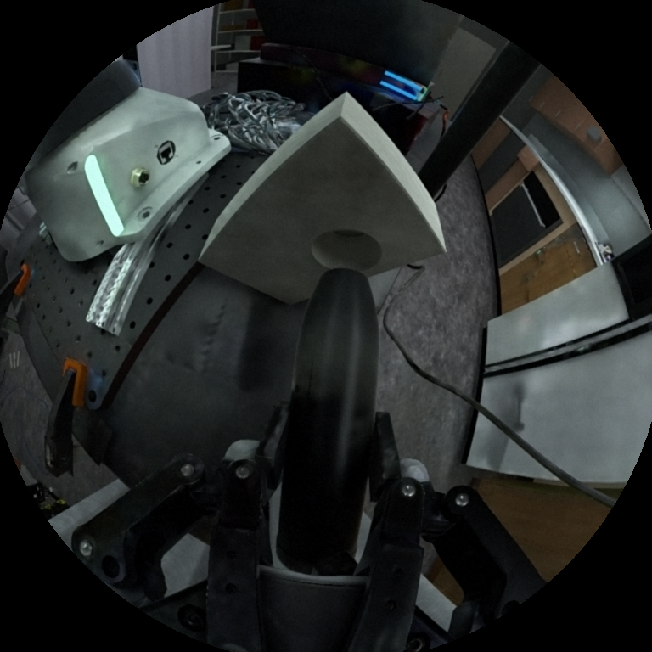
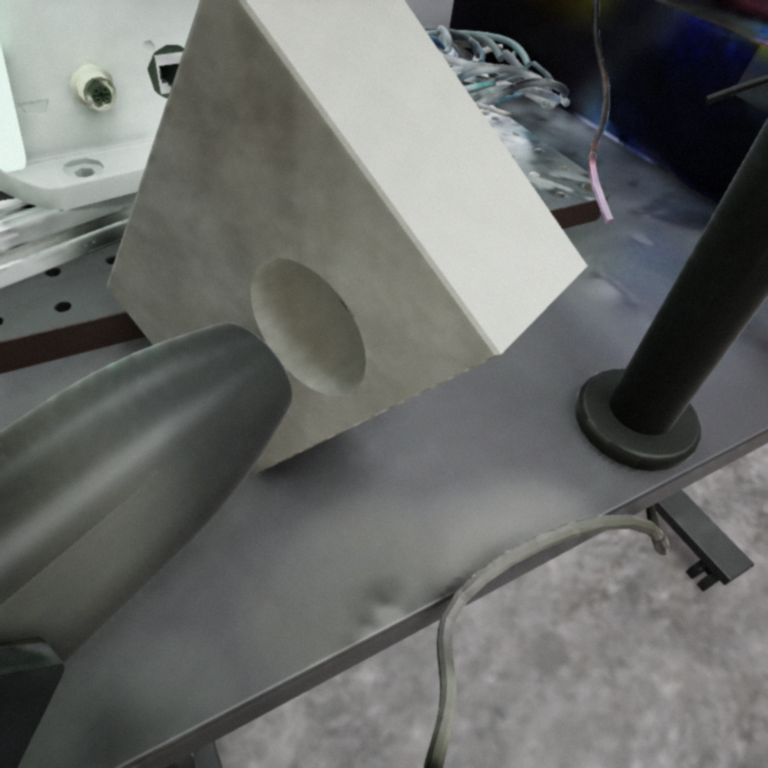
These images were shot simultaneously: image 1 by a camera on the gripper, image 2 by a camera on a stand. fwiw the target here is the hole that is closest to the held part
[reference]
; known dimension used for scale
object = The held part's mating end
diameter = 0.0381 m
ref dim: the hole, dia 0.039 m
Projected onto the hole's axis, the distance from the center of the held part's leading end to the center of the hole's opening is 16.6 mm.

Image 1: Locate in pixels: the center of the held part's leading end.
(344, 278)

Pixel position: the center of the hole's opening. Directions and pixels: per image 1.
(346, 252)

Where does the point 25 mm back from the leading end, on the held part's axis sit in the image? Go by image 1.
(340, 324)

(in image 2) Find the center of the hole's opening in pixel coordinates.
(305, 331)

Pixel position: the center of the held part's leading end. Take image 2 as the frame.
(256, 364)

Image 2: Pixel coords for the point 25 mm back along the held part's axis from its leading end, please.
(171, 433)

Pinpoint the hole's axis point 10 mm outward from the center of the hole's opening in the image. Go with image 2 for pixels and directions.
(276, 350)

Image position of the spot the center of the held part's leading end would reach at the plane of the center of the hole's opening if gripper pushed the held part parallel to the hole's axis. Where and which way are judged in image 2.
(305, 331)

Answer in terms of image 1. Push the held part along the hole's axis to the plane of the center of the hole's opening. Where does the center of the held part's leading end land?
(346, 253)

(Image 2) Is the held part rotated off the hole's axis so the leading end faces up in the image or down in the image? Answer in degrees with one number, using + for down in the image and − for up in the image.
-3.8

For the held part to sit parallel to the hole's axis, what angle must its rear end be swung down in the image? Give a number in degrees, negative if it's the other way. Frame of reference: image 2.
-3.8

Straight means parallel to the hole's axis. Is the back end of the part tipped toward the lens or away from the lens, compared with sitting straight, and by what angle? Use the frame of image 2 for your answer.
Away from the lens, 2.1°

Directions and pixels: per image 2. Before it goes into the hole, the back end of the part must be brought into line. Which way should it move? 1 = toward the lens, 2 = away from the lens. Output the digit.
1

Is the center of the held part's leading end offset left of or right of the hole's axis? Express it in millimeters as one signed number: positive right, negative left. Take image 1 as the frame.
-0.1
